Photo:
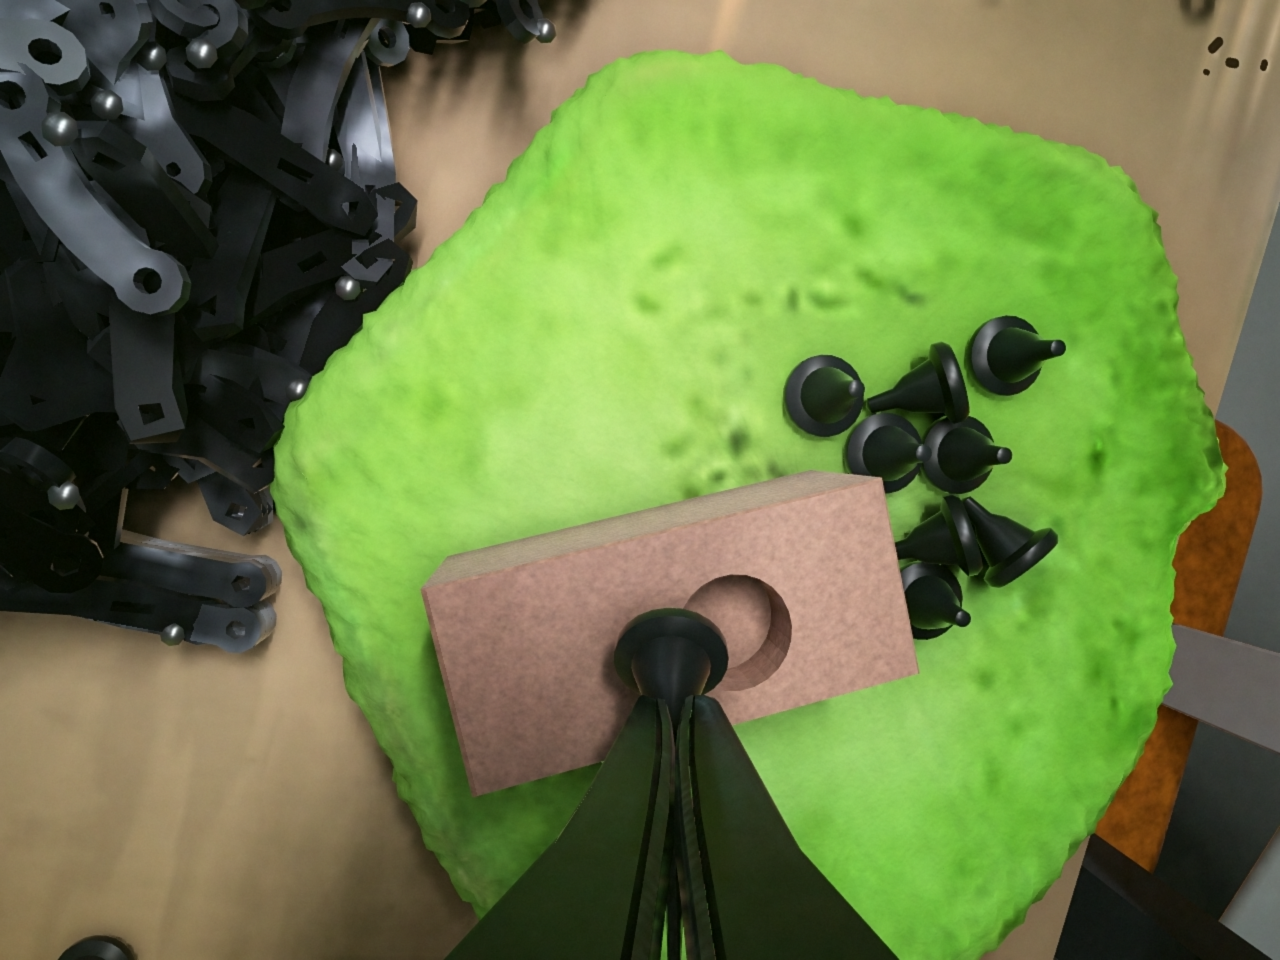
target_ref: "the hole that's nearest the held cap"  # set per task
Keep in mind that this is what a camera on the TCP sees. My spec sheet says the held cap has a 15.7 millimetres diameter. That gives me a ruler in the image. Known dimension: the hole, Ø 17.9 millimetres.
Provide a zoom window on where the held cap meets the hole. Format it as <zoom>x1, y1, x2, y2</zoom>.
<zoom>430, 420, 860, 850</zoom>
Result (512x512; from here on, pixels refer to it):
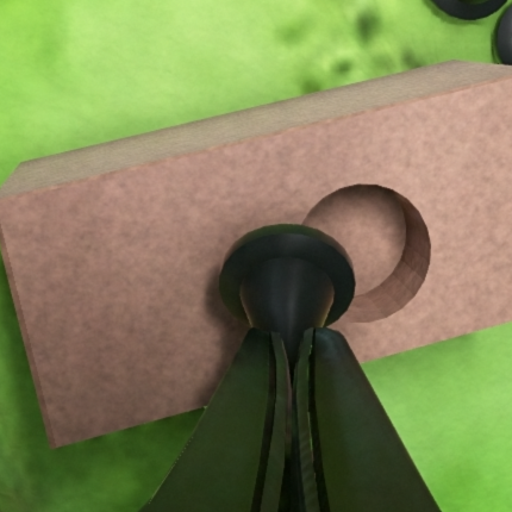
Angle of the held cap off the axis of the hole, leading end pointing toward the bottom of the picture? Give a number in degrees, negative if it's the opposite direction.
-26
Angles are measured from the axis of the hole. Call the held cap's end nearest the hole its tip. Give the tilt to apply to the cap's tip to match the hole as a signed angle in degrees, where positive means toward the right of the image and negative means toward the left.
-9°
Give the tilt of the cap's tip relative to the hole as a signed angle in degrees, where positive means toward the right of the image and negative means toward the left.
+9°
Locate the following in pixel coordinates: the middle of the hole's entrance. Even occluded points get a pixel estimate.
(363, 253)
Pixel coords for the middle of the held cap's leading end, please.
(286, 270)
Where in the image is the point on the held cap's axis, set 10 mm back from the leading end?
(286, 334)
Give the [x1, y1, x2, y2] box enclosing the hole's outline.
[293, 183, 431, 322]
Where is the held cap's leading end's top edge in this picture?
(287, 217)
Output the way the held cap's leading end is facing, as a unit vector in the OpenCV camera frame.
[0.04, -0.49, 0.87]
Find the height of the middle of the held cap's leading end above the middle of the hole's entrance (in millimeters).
6.7 mm
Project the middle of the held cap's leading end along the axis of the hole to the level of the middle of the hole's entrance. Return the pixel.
(277, 255)
